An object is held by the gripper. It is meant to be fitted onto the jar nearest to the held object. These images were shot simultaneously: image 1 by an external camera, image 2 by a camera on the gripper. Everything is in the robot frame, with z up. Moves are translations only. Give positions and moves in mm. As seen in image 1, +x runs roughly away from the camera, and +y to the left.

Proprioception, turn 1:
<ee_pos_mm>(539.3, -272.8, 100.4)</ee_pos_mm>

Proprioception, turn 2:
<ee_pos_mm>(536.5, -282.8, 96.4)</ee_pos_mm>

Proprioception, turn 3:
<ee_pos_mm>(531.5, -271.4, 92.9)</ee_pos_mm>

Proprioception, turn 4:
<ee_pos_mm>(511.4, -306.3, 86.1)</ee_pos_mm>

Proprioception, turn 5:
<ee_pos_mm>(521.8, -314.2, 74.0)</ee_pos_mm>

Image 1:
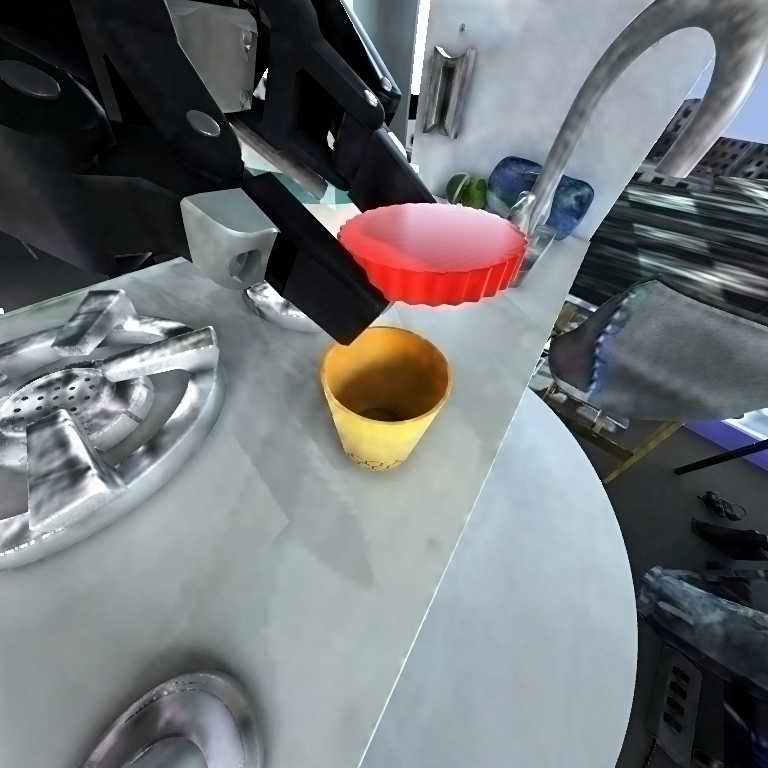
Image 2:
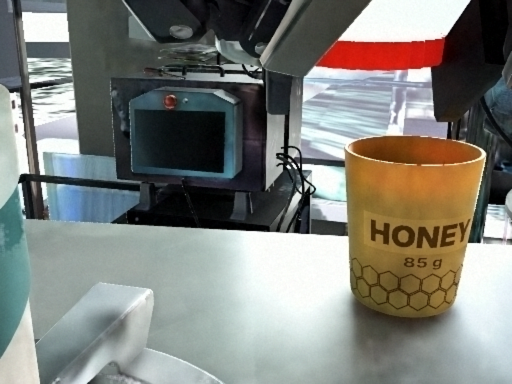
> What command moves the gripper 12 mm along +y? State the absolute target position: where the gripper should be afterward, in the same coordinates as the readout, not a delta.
(521.8, -302.2, 74.0)
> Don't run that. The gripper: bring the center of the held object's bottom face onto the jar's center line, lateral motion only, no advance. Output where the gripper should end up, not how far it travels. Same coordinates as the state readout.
(503.8, -307.2, 74.0)
